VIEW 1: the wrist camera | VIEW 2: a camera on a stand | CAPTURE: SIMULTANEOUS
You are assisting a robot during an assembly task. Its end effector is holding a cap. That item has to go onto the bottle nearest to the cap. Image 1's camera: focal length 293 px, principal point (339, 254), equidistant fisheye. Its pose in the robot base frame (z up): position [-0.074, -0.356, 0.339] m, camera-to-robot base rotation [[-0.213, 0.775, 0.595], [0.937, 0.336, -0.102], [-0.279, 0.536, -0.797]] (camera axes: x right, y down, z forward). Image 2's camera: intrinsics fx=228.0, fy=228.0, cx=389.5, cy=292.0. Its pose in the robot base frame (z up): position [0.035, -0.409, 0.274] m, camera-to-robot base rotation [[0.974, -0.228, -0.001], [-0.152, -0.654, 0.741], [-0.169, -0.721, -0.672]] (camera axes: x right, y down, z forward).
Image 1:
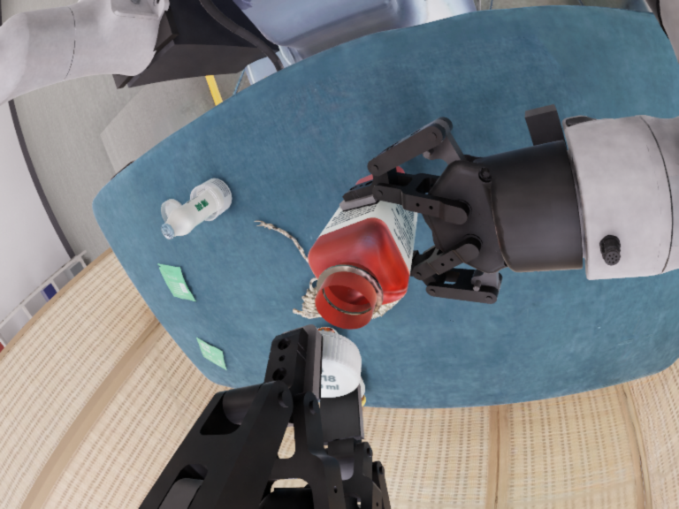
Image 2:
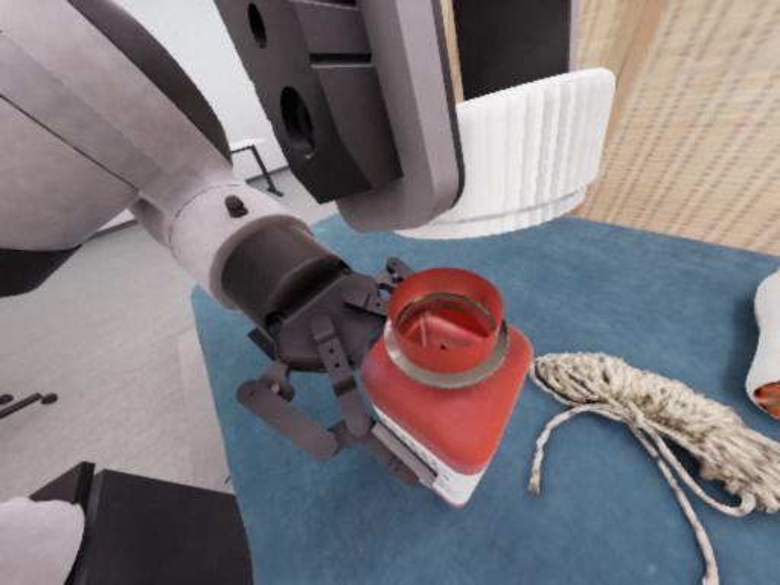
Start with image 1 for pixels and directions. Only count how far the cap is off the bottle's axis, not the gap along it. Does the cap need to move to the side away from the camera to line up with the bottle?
No

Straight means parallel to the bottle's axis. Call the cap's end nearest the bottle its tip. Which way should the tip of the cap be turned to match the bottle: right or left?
Right

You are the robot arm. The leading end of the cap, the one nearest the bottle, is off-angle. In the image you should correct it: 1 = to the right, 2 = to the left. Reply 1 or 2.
1
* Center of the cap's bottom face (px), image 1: (323, 353)
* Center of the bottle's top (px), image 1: (348, 294)
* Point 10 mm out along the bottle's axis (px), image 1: (344, 305)
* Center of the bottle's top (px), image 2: (442, 326)
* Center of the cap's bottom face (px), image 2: (472, 206)
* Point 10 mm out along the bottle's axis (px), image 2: (442, 307)
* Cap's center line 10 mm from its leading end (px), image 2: (470, 156)
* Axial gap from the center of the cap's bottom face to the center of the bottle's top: 43 mm
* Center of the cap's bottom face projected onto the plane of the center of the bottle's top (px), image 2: (463, 324)
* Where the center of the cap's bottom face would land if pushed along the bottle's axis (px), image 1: (344, 301)

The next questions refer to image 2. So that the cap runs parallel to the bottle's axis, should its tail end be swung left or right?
Right

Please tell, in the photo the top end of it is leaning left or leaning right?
left
